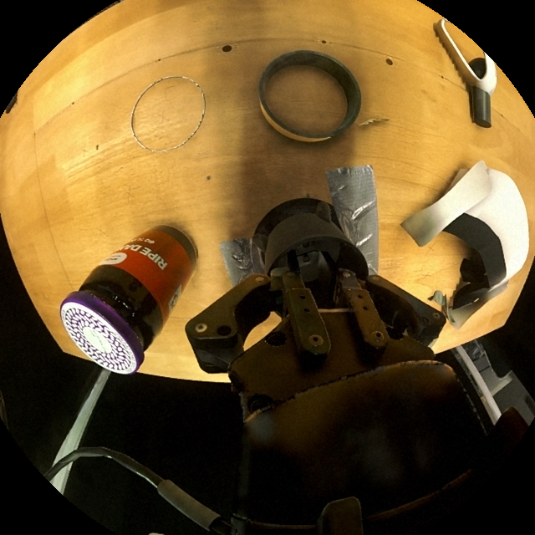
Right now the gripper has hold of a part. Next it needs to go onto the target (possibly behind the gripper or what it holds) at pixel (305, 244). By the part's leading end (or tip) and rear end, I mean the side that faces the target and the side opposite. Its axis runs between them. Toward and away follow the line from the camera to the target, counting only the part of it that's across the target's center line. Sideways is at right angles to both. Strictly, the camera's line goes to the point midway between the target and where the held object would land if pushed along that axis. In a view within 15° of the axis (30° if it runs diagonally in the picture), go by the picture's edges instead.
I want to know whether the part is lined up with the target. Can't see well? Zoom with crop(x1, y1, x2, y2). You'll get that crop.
crop(260, 190, 360, 290)
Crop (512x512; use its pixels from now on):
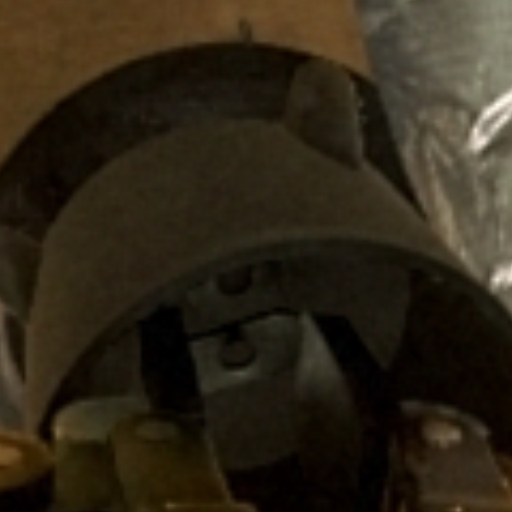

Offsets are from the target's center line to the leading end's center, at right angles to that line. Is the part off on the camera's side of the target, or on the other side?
the camera's side

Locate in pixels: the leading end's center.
(235, 348)

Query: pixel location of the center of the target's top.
(234, 278)

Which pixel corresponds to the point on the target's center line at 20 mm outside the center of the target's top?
(253, 321)

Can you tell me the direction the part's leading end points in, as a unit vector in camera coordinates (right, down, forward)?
[0.01, -0.48, 0.88]

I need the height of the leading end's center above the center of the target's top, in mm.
34

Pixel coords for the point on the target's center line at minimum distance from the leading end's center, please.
(268, 354)

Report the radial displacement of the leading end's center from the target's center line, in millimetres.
6
